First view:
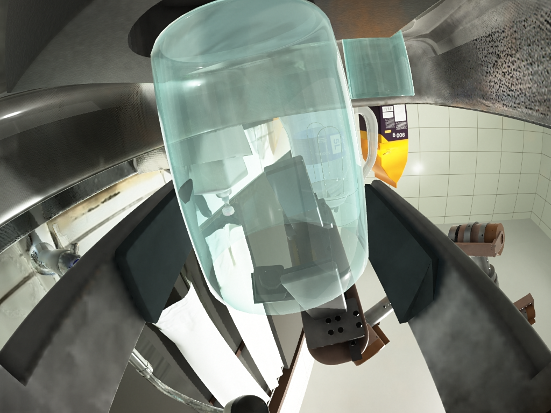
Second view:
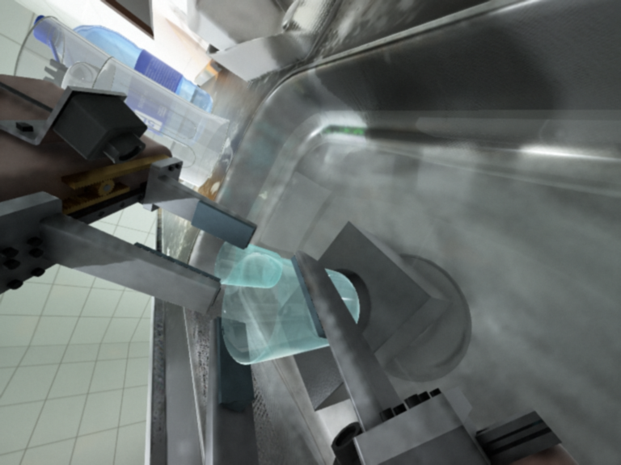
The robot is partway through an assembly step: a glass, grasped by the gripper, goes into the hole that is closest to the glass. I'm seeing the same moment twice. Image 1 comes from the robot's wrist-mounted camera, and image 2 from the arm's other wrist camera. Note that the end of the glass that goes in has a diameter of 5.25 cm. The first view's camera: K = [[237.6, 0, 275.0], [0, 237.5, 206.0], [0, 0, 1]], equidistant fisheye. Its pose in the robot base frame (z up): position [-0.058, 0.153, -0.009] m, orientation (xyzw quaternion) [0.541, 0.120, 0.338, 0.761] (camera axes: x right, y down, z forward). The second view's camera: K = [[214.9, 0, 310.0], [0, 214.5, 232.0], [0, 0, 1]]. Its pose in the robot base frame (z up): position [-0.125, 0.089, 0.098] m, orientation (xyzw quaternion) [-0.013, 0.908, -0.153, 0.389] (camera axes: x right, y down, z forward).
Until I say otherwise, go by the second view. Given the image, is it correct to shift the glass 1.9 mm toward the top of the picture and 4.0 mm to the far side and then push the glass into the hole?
Not yet. That move goes the wrong way. Tilt the glass's back end 3 deg toward the top of the picture, pivoting on its leading end. Shift the glass 1.9 mm toward the top of the picture and 4.0 mm to the near side. Then guide it straight in.

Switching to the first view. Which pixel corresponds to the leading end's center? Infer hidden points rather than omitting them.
x=239, y=35

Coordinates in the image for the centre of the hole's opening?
x=221, y=26

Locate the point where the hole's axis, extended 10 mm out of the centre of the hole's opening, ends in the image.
x=227, y=57

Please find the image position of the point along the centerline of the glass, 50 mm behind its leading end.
x=273, y=197

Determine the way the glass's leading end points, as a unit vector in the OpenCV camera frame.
[-0.19, -0.92, -0.34]

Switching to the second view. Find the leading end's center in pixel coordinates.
x=331, y=305

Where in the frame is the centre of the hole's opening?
x=338, y=303

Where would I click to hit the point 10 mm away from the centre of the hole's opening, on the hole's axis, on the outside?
x=330, y=302

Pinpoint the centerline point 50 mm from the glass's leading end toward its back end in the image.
x=278, y=304

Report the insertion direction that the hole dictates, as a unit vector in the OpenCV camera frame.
[0.70, 0.29, 0.65]

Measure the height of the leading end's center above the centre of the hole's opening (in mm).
3.9 mm

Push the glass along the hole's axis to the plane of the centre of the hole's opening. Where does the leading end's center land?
x=334, y=306

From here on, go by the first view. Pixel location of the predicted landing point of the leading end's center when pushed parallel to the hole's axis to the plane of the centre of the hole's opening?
x=237, y=24
